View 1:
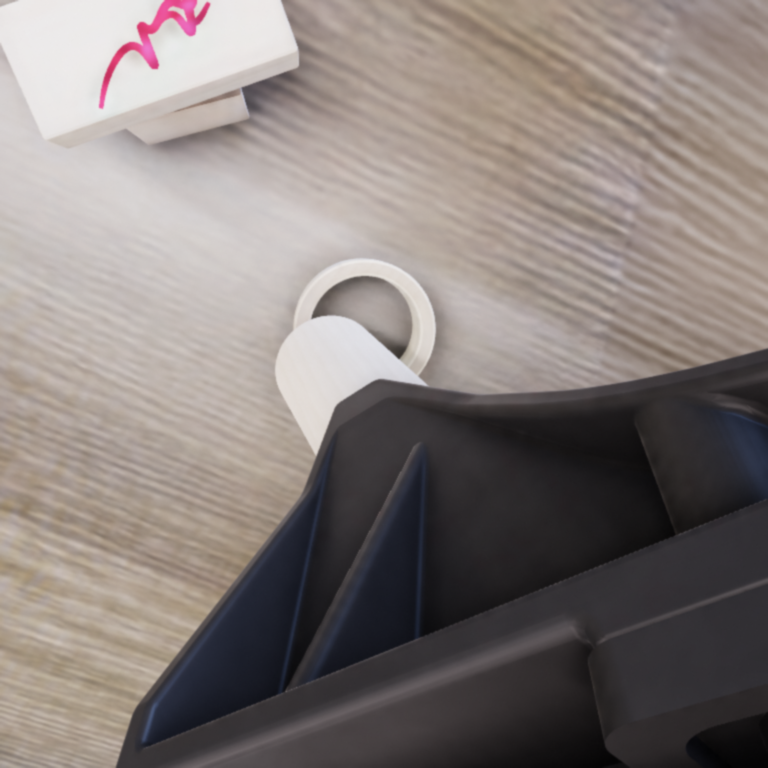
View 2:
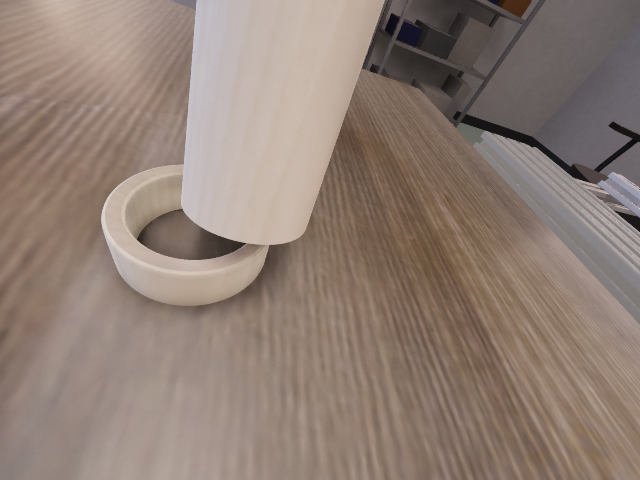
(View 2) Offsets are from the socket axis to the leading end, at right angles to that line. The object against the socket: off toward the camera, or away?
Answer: toward the camera

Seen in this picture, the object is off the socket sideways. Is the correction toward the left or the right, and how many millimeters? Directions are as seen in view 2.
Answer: Toward the left, 12.4 mm

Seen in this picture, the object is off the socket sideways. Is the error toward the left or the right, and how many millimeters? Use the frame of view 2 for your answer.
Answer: Toward the right, 12.4 mm

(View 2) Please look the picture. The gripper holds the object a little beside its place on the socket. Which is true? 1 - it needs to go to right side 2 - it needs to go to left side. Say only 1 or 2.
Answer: 2

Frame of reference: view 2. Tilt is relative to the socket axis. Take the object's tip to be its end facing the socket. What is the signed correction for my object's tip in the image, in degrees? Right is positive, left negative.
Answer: 4°

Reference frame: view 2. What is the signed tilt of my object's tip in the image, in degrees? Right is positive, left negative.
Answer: -4°

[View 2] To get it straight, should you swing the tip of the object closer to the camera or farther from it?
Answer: farther
